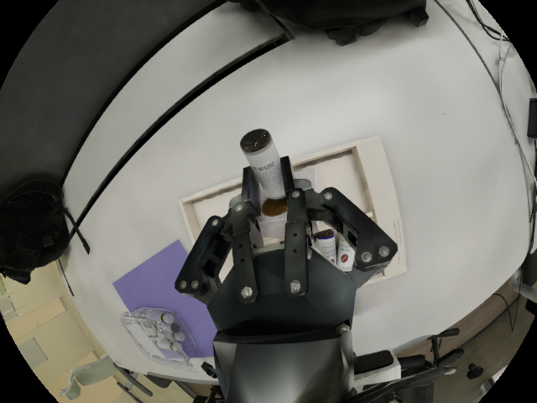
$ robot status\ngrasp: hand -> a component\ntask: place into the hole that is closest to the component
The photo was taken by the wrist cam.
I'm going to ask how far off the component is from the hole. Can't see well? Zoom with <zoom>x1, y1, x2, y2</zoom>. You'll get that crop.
<zoom>210, 110, 370, 270</zoom>
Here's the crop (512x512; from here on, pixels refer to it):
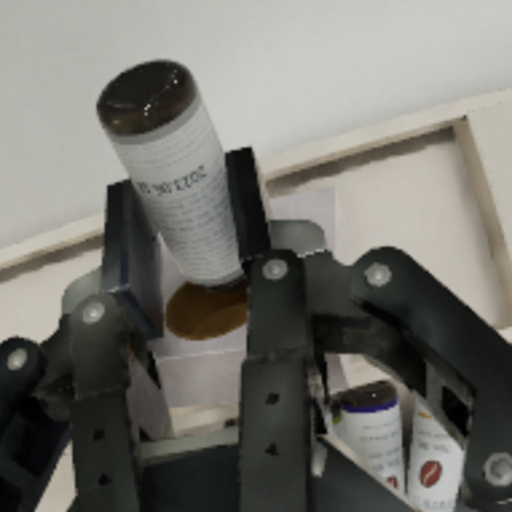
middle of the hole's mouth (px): [214, 300]
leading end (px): [226, 271]
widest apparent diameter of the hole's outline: 98 px
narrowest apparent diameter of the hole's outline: 60 px
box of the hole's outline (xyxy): [169, 267, 261, 336]
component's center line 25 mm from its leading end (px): [200, 215]
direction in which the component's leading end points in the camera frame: [0.32, 0.57, 0.75]
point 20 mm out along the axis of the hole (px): [190, 248]
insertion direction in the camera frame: [0.36, 0.72, 0.59]
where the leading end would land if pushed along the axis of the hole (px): [232, 286]
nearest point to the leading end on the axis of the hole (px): [207, 286]
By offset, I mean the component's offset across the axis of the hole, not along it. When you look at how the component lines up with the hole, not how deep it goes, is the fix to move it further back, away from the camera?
No
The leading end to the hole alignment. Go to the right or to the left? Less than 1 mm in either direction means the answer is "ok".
left
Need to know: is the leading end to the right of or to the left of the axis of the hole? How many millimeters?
6.7 mm right
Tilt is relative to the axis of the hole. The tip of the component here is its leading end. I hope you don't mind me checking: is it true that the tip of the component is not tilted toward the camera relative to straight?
Yes
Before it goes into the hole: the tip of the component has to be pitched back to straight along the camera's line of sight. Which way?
Toward the lens
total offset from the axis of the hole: 7.3 mm
